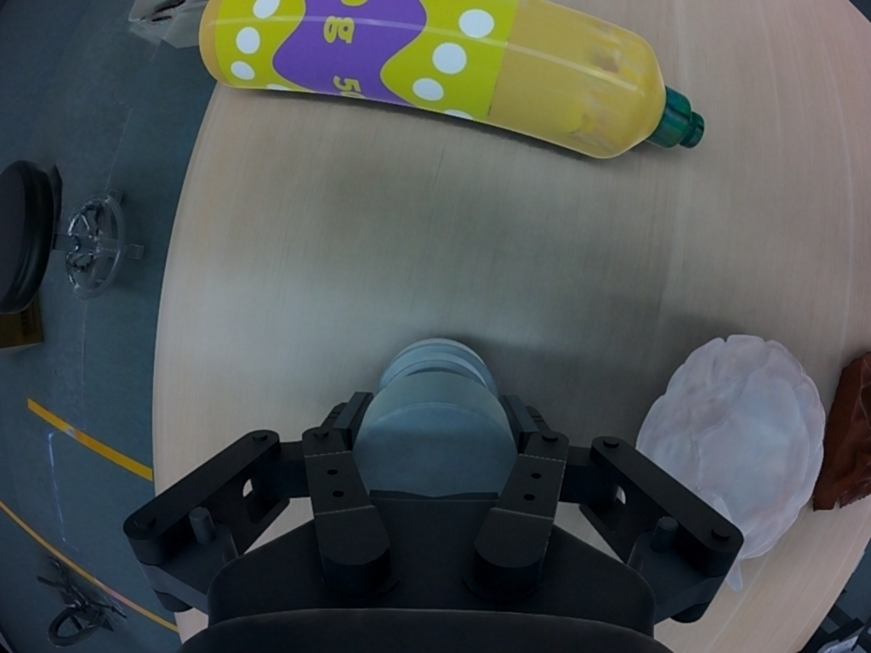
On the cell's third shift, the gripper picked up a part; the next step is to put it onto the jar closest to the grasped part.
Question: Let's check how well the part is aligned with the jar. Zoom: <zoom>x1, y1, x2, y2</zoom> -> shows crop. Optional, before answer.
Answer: <zoom>320, 300, 550, 530</zoom>
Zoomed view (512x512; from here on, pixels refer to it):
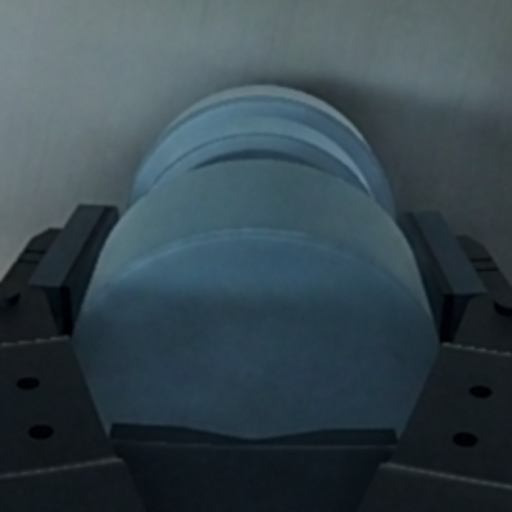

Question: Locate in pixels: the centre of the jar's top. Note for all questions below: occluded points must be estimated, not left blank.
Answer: (257, 261)

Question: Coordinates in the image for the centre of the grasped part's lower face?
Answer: (256, 309)

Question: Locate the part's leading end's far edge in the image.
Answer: (248, 432)

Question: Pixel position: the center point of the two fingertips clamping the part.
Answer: (257, 264)

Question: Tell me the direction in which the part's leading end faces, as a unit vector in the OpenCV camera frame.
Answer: [0.01, -0.29, 0.96]

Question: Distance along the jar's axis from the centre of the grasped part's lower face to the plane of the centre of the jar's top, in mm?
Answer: 6.8 mm

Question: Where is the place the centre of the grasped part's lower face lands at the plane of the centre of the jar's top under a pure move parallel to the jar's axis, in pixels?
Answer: (257, 295)

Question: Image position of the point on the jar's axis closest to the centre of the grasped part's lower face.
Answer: (257, 274)

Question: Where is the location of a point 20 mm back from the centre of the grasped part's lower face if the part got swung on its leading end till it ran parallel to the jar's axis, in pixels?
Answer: (253, 360)

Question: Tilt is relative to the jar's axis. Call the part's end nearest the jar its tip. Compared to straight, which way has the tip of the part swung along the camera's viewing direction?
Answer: Toward the camera

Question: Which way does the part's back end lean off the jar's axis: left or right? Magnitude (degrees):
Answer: right, 1 deg

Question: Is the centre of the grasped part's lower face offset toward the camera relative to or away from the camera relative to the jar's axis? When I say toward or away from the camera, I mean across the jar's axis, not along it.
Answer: away

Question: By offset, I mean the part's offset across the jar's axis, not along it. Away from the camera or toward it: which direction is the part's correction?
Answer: Toward the camera.
